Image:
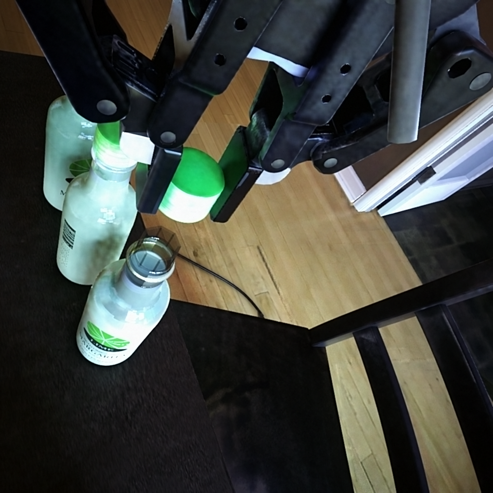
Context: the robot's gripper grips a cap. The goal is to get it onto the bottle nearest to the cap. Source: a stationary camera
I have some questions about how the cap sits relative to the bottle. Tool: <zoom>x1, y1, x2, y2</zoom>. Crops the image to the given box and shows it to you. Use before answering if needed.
<zoom>110, 130, 240, 260</zoom>
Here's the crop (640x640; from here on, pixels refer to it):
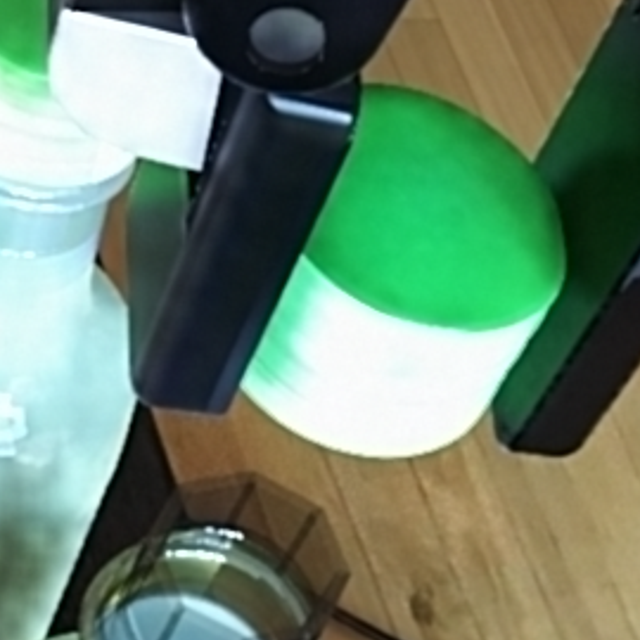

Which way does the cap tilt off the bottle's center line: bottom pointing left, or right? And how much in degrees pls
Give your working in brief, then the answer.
Bottom at (354, 333)
10 mm back along its center line: (392, 261)
If it were straight, that would be at (392, 263)
The difference has a component of 1.0 px left
At about 12.42 px/mm, that's 1.0 / 12.42 = 0.1 mm
Its back end leans asin(0.1 / 10) = 1° that way, so its bottom points right
Final answer: 1° right

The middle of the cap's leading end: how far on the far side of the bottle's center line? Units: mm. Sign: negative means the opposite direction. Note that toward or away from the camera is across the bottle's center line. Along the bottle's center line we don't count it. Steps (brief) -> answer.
Bottom at (354, 333), bottle at (250, 557)
Gap along the axis ≈ 31.9 mm
Pushed straight on, it lands at (253, 517)
Its miss has a component of 37.5 px farther from the camera
Scale that way ≈ 8.34 px/mm
Offset = 37.5 / 8.34 = 4.5 mm
Final answer: +4.5

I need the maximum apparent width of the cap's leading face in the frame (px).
303

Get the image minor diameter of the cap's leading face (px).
220

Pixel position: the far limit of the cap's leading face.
(405, 241)

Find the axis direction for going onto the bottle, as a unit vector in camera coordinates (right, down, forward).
[-0.45, 0.48, 0.75]

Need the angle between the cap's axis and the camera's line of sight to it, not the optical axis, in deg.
42

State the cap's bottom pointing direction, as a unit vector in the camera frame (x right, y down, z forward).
[-0.45, 0.49, 0.75]
